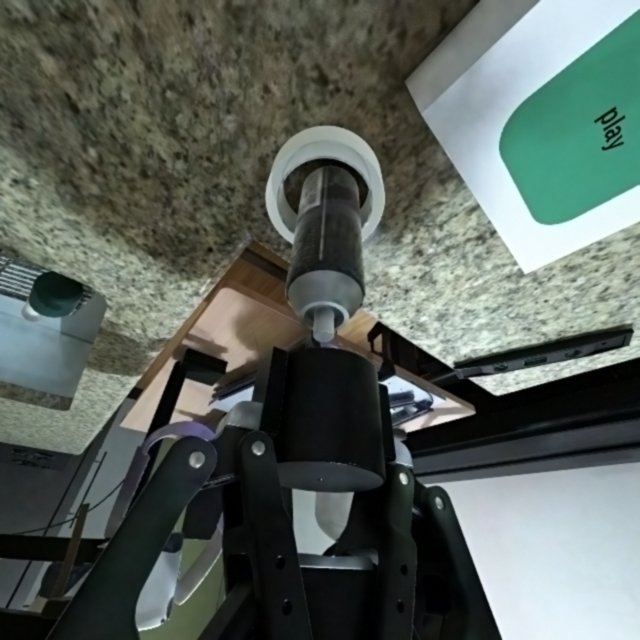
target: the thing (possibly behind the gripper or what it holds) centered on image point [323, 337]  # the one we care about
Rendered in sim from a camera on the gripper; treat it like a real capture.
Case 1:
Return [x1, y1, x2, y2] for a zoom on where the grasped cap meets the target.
[190, 260, 400, 470]
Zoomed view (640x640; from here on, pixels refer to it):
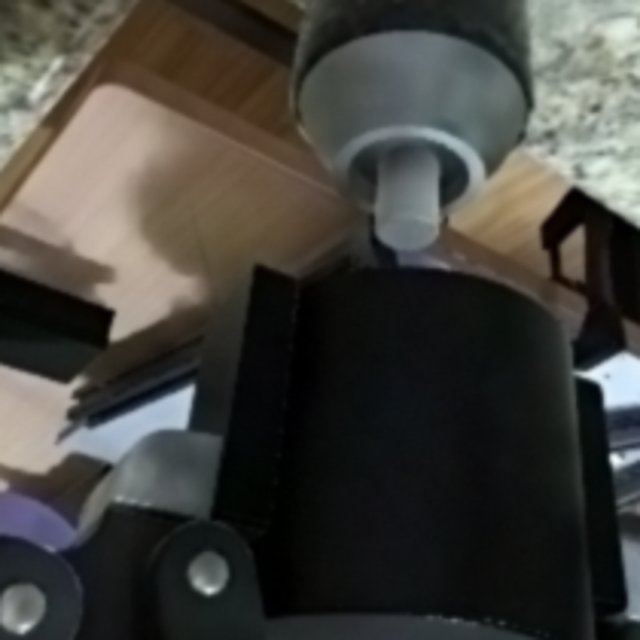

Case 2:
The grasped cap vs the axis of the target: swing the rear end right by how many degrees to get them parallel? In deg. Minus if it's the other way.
1

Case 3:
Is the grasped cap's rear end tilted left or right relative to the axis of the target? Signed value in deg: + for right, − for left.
-1

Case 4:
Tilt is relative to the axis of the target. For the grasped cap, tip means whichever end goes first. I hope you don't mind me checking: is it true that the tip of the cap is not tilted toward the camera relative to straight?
Yes

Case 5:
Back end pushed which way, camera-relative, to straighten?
Away from the camera.

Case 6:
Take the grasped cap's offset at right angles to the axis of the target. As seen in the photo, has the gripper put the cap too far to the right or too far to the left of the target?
It has put it too far to the right.

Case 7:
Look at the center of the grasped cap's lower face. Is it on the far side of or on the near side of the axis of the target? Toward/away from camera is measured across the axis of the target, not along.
Near side
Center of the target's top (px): (405,235)
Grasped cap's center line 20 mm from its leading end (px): (408,472)
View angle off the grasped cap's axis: 60°
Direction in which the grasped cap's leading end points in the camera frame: [0.06, -0.75, 0.66]
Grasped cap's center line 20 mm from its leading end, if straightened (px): (409,475)
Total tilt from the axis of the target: 3°
